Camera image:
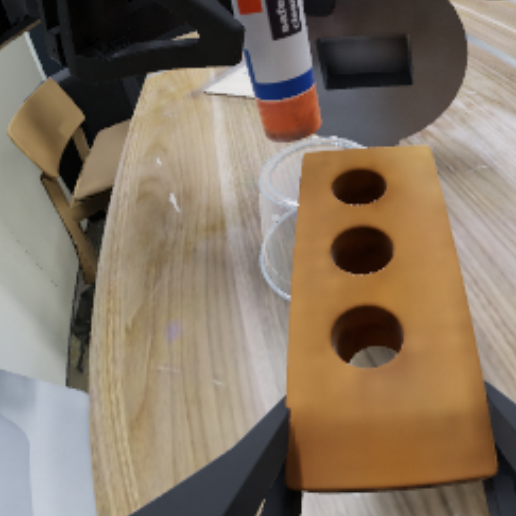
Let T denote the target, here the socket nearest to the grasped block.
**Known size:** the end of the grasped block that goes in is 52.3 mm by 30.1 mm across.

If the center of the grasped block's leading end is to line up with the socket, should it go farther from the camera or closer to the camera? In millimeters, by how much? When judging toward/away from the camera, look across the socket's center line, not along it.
13.2 mm closer
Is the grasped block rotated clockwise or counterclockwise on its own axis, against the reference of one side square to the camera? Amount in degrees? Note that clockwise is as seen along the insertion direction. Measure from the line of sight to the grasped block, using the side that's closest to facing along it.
1° clockwise
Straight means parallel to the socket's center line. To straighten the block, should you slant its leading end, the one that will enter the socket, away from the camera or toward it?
away
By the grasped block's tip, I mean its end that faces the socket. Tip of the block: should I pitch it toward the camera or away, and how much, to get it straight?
Away, 4°
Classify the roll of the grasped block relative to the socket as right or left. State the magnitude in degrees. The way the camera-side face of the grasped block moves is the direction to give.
1° right
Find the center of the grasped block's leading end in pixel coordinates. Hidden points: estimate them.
(370, 174)
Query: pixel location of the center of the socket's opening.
(365, 62)
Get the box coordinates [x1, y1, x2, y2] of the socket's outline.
[315, 33, 413, 90]
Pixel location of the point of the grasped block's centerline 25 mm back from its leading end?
(373, 219)
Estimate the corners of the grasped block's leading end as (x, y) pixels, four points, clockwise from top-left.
(302, 151), (435, 143), (429, 196), (313, 203)
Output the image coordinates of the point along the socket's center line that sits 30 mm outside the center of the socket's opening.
(366, 82)
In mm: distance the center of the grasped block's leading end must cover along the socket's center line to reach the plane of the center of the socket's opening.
Hard to tell from this far: about 90 to 115 mm. A closer look would settle it.
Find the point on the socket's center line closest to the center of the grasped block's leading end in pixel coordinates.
(369, 148)
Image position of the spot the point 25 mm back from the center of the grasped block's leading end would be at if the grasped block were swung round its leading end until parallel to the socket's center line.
(372, 216)
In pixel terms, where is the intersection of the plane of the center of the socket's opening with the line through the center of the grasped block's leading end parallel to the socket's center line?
(366, 81)
